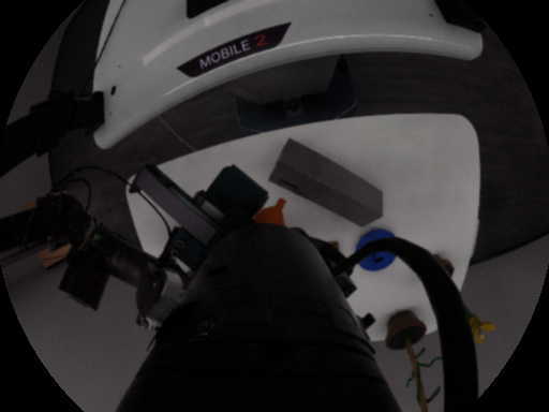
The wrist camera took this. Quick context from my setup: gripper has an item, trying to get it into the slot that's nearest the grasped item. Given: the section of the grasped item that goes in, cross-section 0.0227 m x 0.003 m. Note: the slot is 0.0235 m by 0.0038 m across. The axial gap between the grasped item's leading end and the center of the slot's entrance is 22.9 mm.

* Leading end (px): (283, 199)
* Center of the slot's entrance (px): (288, 183)
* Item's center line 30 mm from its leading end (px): (269, 221)
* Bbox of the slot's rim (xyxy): [278, 178, 298, 189]
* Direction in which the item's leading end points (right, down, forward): [0.45, -0.71, 0.54]
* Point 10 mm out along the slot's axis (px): (286, 190)
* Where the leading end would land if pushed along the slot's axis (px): (289, 183)

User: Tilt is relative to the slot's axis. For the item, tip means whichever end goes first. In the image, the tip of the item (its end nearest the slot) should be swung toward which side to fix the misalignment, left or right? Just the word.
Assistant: left

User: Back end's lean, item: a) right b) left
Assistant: b

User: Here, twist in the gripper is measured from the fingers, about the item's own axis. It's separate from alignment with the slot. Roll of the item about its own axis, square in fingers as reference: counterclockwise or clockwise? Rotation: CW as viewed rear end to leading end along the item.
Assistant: Counterclockwise
